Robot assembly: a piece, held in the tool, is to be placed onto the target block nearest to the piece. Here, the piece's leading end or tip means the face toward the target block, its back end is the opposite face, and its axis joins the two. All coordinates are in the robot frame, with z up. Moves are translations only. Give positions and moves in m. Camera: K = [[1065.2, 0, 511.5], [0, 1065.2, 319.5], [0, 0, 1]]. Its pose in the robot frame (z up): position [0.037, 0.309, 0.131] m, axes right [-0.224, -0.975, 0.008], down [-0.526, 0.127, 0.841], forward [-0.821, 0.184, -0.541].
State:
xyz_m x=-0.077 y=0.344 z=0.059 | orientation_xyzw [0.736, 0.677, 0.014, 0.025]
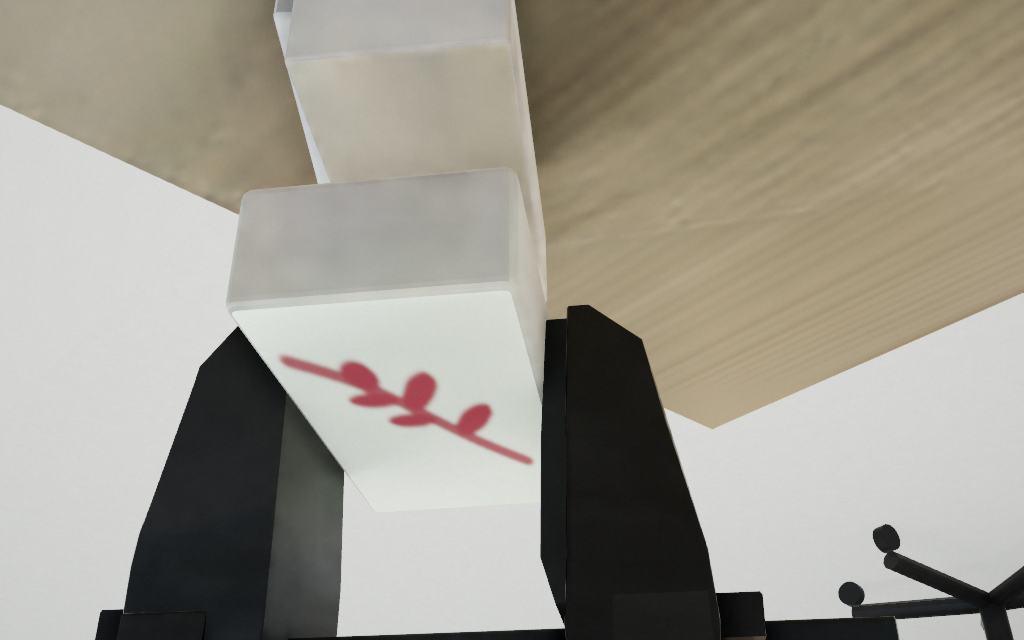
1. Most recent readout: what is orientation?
[0.736, 0.677, 0.014, 0.025]

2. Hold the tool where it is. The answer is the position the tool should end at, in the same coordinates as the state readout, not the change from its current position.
x=-0.077 y=0.344 z=0.059

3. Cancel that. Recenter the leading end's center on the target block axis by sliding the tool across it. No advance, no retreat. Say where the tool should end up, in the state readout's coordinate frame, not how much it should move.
x=-0.085 y=0.347 z=0.059
